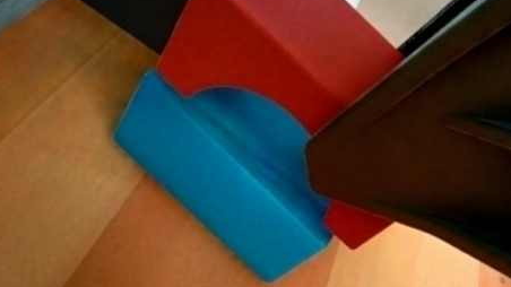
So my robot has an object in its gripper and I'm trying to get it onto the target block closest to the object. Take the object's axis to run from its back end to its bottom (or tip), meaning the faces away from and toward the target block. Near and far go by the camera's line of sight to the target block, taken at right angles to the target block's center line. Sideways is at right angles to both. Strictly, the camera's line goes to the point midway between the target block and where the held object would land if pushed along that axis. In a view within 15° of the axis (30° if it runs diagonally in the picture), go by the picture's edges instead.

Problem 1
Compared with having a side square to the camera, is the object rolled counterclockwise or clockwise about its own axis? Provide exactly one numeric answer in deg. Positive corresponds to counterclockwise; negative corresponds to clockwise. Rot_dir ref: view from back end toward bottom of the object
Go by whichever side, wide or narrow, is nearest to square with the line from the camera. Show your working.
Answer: Across its bottom, its midline runs from (195, 45) to (375, 212)
Square to the camera, that would run from (193, 46) to (376, 210)
So it's rolled about 1° clockwise
So: -1
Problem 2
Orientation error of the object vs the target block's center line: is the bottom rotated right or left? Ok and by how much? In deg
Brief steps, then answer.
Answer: Bottom at (287, 130)
20 mm back along its center line: (331, 81)
If it were straight, that would be at (332, 82)
The difference has a component of 1.5 px left
At about 4.59 px/mm, that's 1.5 / 4.59 = 0.3 mm
Its back end leans asin(0.3 / 20) = 1° that way, so its bottom points right
So: 1° right
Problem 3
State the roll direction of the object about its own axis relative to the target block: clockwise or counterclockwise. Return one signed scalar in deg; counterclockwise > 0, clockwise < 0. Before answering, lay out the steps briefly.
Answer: Across its bottom, its midline runs from (195, 45) to (375, 212)
Matched to the target block, that would run from (196, 44) to (374, 213)
So it's rolled about 1° counterclockwise
So: 1
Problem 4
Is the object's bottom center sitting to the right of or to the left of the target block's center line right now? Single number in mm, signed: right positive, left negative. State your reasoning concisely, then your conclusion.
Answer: Bottom at (287, 130), target block at (272, 129)
Gap along the axis ≈ 2.2 mm
Pushed straight on, it lands at (282, 135)
Its miss has a component of 11.7 px right
Scale that way ≈ 4.07 px/mm
Offset = 11.7 / 4.07 = 2.9 mm
So: 2.9
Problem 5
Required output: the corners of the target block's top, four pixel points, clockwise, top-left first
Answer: (143, 71), (223, 27), (374, 175), (328, 247)
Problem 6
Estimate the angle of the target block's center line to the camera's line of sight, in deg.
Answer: 46
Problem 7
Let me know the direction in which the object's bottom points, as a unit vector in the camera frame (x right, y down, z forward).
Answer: [-0.55, 0.51, 0.67]
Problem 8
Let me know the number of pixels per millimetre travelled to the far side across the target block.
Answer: 2.9
